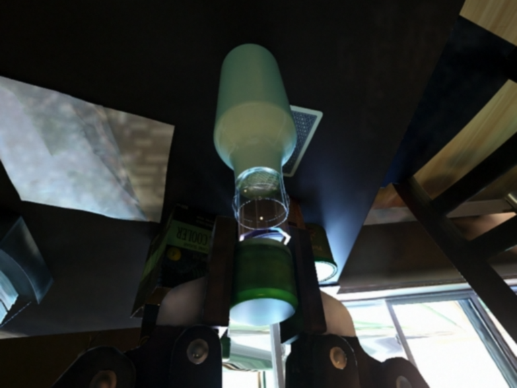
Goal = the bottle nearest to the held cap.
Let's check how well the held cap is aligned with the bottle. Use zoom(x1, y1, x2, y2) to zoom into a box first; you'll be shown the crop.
zoom(170, 180, 340, 350)
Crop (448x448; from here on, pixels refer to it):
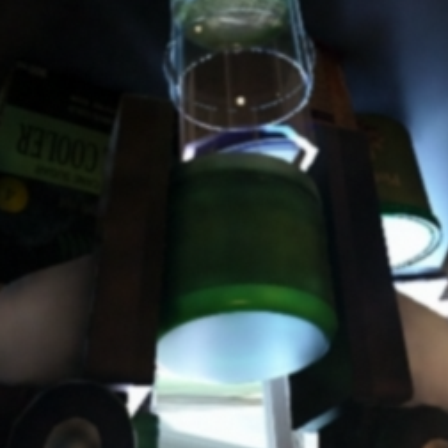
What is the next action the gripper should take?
Swing the held cap's tail end 6 degrees away from the camera, pivoting on its leading end. Move the held cap 2.9 mm right and 2.2 mm toward the camera. Then push it straight on.
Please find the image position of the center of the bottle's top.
x=248, y=162
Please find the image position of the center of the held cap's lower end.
x=231, y=204
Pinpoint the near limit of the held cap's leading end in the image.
x=226, y=149
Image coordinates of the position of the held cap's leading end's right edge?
x=319, y=198
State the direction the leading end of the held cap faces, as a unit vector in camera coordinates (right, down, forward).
[-0.05, -0.66, 0.74]
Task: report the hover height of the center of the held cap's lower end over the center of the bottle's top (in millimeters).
5.5
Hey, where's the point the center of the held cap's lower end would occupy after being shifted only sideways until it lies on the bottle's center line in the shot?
x=250, y=195
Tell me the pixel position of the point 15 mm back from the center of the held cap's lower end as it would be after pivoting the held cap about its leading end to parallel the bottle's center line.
x=237, y=309
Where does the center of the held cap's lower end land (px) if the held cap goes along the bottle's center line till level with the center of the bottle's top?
x=229, y=171
